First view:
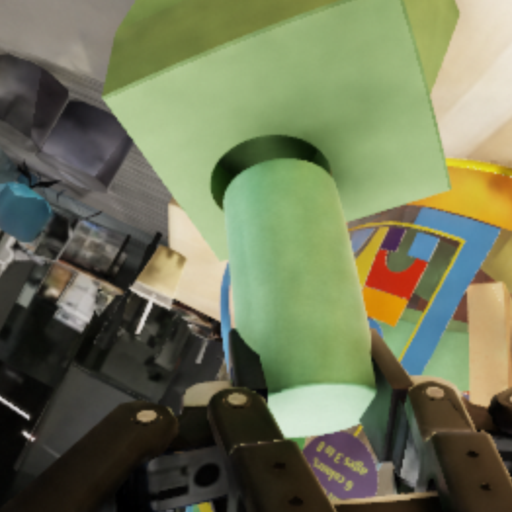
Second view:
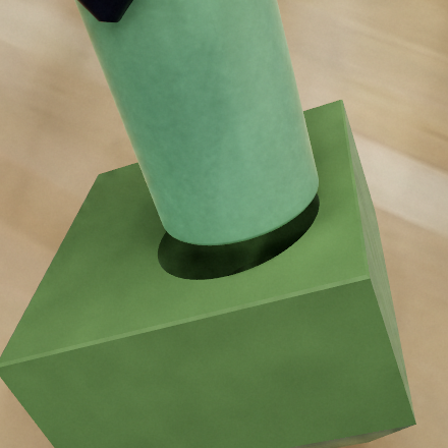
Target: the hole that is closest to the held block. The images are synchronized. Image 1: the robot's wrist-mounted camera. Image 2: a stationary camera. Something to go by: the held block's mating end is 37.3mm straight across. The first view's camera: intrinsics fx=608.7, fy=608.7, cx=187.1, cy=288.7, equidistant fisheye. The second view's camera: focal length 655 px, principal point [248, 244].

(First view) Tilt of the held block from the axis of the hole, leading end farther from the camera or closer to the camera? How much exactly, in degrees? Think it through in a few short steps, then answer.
Leading end at [280, 198]
50 mm back along its center line: [300, 334]
If it were straight, that would be at [297, 327]
The difference has a component of 8.6 px farther from the camera
At about 2.04 px/mm, that's 8.6 / 2.04 = 4.2 mm
Its tail end leans asin(4.2 / 50) = 5° that way, so its leading end points closer to the camera
Answer: Closer, 5 degrees

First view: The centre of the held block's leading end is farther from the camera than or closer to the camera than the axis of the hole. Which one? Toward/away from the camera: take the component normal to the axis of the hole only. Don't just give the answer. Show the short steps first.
The first view: leading end at [280, 198], hole at [271, 183]
The second view: leading end at [240, 200], hole at [236, 224]
Let g be the gap along the axis, d the offset away from the first view's camera, and s the offset to the right in the first view
s ≈ 2.2 mm
In the first view it looks 5.0 mm out along the axis: 0.67 g + 0.74 d - 0.01 s = 5.0
In the second view it looks 4.8 mm out along the axis: 0.88 g - 0.25 d + 0.41 s = 4.8
Solving: g = 5.1 mm, d = 2.2 mm
Answer: Farther

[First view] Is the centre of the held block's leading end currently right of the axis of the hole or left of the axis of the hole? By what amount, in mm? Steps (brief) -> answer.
Leading end at [280, 198], hole at [271, 183]
Gap along the axis ≈ 5.0 mm
Pushed straight in, it lands at [278, 187]
Its miss has a component of 6.7 px right
Scale that way ≈ 3.06 px/mm
Offset = 6.7 / 3.06 = 2.2 mm
Answer: Right, 2.2 mm

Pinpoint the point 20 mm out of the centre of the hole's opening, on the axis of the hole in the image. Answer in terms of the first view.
[277, 228]

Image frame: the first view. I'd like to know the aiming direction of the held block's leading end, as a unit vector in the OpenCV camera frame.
[-0.02, -0.83, 0.55]

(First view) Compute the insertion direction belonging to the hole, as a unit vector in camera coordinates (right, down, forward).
[0.01, -0.79, 0.62]

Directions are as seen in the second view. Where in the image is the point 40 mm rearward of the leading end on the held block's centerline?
[186, 30]

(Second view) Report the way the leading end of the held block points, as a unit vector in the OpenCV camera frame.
[0.26, 0.80, 0.53]

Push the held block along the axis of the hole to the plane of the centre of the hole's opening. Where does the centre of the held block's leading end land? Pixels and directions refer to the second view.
[247, 218]

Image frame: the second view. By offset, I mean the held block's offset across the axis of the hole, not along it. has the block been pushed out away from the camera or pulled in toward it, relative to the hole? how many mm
pushed out away from the camera, 0.8 mm
